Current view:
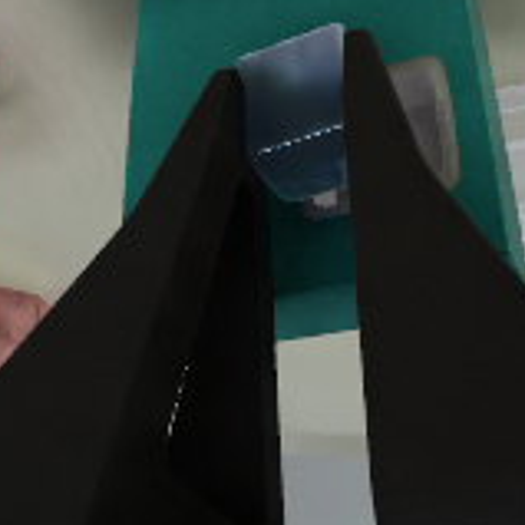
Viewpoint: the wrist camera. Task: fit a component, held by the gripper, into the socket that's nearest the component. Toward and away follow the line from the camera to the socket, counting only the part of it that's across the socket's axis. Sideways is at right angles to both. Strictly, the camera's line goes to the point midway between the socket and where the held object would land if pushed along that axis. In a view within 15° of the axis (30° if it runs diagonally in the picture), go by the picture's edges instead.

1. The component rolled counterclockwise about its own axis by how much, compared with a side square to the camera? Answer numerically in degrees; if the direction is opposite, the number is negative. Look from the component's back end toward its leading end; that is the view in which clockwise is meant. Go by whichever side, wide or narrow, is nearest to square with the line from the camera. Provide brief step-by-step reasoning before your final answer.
Across its leading end, its midline runs from (277, 157) to (390, 121)
Square to the camera, that would run from (285, 175) to (381, 103)
So it's rolled about 22° clockwise
Answer: -22
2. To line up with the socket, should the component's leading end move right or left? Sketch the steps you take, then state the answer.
Leading end at (333, 139), socket at (374, 135)
Gap along the axis ≈ 2.6 mm
Pushed straight in, it lands at (339, 147)
Its miss has a component of 35.3 px left
Scale that way ≈ 6.5 px/mm
Offset = 35.3 / 6.5 = 5.4 mm
Answer: right
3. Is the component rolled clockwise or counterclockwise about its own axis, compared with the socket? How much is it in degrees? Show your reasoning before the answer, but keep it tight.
Across its leading end, its midline runs from (277, 157) to (390, 121)
Matched to the socket, that would run from (277, 151) to (391, 127)
So it's rolled about 7° counterclockwise
Answer: counterclockwise, 7°
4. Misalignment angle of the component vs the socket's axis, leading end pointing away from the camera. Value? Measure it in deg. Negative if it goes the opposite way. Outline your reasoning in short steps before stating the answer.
Leading end at (333, 139)
10 mm back along its center line: (312, 111)
If it were straight, that would be at (310, 108)
The difference has a component of 3.4 px toward the camera
At about 5.57 px/mm, that's 3.4 / 5.57 = 0.6 mm
Its back end leans asin(0.6 / 10) = 3° that way, so its leading end points away from the camera
Answer: 3
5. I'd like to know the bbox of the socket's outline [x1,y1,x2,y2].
[306, 63, 449, 209]
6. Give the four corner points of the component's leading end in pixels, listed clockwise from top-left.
(269, 109), (378, 73), (403, 172), (287, 208)
